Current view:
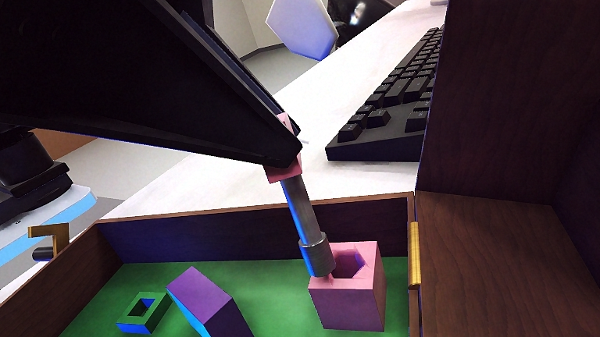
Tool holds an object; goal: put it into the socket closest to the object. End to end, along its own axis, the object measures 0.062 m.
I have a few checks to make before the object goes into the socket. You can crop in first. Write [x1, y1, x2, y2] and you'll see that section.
[240, 160, 410, 330]
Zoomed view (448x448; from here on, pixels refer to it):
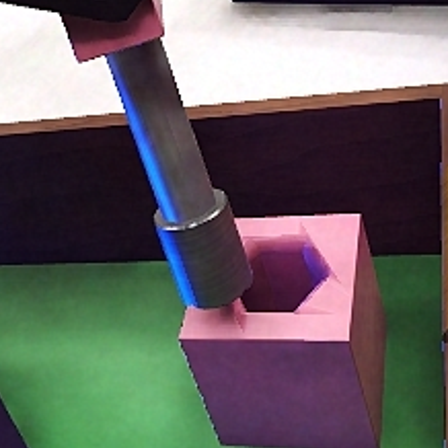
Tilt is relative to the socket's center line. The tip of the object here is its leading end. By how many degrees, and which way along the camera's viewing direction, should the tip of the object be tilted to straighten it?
12.5° away from the camera
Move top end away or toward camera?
toward
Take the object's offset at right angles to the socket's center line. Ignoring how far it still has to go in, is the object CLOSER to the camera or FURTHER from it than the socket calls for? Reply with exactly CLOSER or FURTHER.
CLOSER
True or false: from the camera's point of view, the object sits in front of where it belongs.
True
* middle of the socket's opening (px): (272, 273)
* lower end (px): (217, 286)
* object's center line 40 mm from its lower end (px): (133, 46)
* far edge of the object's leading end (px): (212, 268)
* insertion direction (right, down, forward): [0.28, 0.85, 0.45]
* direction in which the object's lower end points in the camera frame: [0.31, 0.92, 0.25]
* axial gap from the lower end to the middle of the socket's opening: 4.9 mm
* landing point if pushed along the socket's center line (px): (225, 309)
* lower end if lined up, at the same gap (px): (265, 250)
